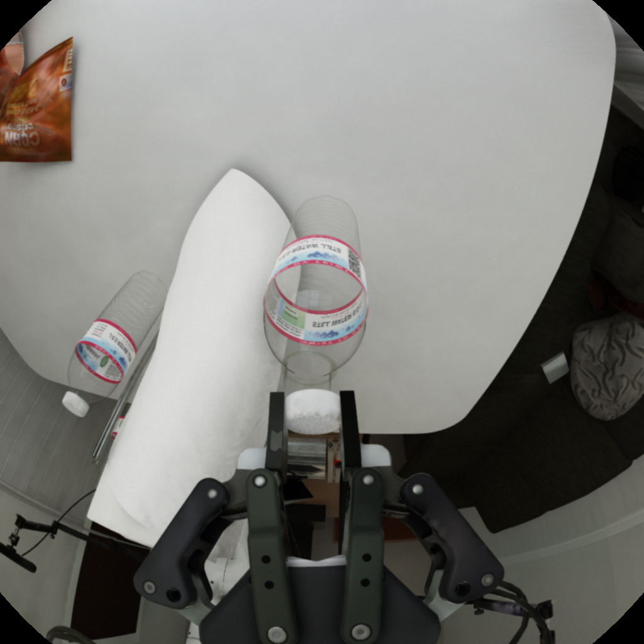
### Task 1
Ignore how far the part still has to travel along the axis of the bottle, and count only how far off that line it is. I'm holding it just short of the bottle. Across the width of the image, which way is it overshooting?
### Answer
To the right.
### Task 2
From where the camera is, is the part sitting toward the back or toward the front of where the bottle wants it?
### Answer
back
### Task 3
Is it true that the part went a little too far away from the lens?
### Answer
Yes
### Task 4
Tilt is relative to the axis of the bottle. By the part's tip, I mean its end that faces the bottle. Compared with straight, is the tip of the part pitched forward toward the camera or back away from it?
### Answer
The tip is pitched forward toward the camera.
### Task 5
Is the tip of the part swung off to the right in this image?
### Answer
No.
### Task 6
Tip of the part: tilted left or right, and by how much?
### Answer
Left by 5°
